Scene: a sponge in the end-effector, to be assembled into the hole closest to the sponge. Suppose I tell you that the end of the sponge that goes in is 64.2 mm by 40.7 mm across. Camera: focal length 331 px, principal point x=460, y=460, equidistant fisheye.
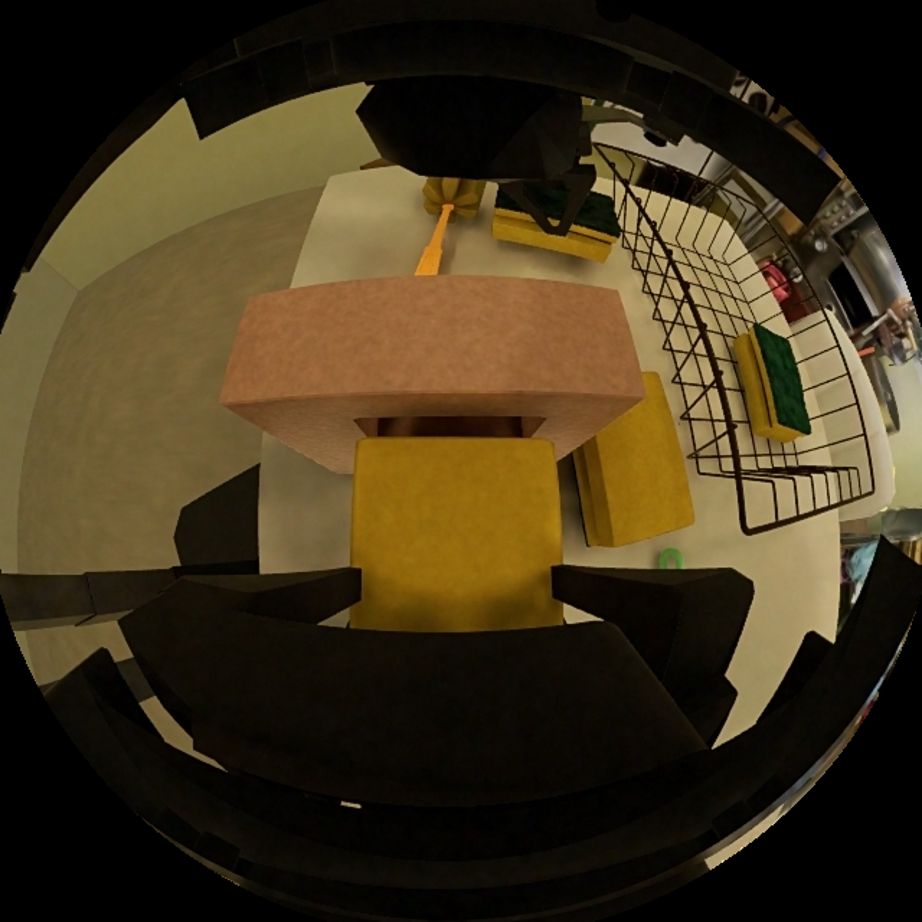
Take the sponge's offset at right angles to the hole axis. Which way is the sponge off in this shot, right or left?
It's off to the right.

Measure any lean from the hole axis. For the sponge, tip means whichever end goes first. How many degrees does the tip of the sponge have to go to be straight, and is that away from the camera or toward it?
4°, toward the camera

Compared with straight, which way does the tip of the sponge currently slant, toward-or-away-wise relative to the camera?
Away from the camera

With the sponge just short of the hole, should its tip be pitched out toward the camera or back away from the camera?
Out toward the camera
